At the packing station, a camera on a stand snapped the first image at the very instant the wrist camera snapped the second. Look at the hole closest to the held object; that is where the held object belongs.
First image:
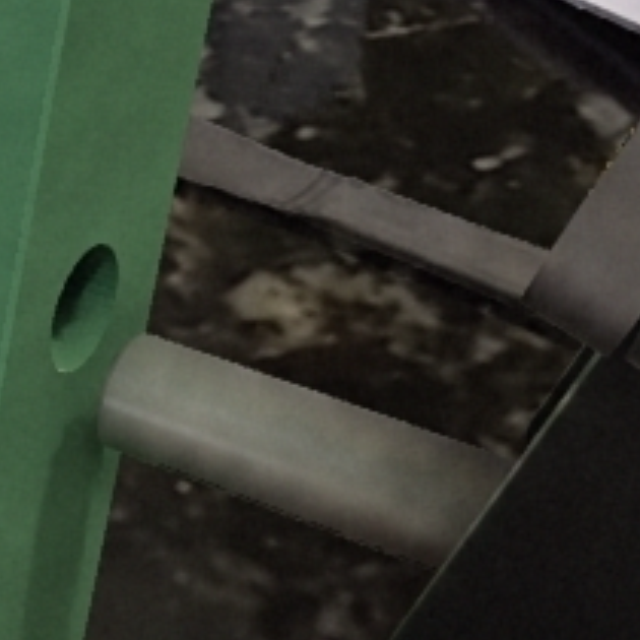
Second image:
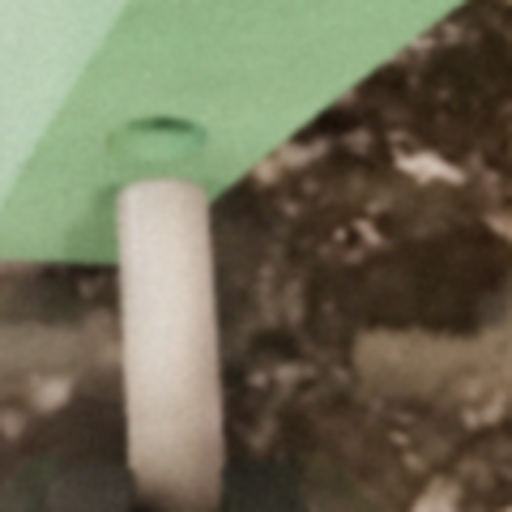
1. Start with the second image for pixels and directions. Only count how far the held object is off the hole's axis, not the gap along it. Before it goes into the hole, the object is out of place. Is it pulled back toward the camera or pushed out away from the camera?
Pushed out
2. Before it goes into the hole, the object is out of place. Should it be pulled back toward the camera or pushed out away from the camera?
Pulled back
